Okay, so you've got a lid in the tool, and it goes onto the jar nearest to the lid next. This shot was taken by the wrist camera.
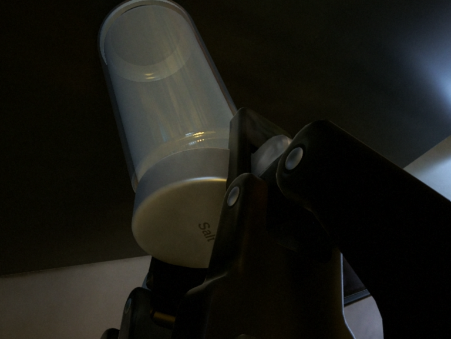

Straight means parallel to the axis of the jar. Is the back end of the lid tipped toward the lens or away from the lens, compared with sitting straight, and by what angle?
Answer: Toward the lens, 17°
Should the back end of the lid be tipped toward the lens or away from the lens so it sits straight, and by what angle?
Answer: Away from the lens, 17°
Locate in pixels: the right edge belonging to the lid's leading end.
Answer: [272, 184]
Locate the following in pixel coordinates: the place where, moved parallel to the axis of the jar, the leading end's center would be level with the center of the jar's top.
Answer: [197, 175]
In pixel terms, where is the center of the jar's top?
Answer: [198, 176]
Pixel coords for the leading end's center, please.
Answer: [205, 198]
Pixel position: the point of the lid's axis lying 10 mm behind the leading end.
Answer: [207, 222]
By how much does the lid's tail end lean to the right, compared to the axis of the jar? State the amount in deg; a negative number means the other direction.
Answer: -12
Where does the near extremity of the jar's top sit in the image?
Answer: [185, 142]
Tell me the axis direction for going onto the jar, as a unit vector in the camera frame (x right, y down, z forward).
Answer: [-0.34, -0.81, 0.48]
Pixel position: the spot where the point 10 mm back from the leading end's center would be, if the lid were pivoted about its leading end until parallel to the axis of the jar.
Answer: [215, 225]
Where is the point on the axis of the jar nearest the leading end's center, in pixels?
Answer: [206, 198]
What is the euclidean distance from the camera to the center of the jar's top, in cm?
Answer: 11.5 cm
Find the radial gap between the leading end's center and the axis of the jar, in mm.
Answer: 0.3
